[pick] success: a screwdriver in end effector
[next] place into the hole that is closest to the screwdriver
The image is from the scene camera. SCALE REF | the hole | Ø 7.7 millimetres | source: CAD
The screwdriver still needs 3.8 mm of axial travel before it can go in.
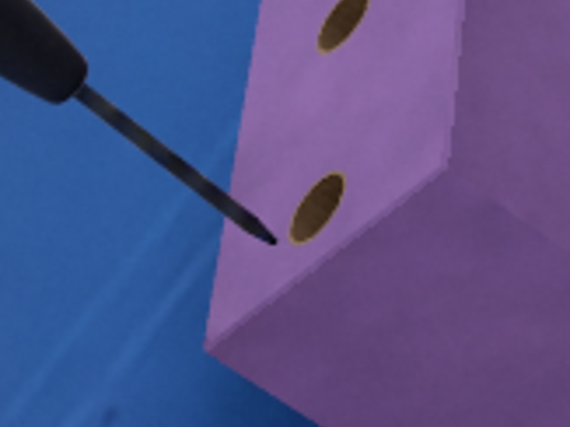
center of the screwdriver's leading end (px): [276, 243]
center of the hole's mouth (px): [317, 208]
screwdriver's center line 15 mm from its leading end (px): [156, 150]
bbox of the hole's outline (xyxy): [291, 174, 343, 241]
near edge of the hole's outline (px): [330, 216]
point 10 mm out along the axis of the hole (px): [237, 153]
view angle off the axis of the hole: 66°
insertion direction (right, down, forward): [0.72, 0.52, 0.46]
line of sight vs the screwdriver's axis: 69°
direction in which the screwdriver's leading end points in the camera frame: [0.69, 0.59, 0.42]
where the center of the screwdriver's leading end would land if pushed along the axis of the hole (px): [306, 264]
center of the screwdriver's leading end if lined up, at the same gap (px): [287, 187]
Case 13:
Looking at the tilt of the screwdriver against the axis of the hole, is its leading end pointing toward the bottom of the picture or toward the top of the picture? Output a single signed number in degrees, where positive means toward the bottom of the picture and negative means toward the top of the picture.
4
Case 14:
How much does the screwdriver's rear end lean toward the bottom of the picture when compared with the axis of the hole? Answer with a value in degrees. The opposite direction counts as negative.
-4
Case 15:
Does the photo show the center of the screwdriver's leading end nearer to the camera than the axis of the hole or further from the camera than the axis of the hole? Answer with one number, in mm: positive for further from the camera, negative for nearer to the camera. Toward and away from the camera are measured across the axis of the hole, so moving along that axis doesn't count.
-5
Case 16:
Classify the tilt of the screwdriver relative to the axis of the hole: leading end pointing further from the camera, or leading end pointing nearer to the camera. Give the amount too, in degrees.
2° nearer
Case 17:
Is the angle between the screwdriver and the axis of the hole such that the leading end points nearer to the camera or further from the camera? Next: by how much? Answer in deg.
2° nearer
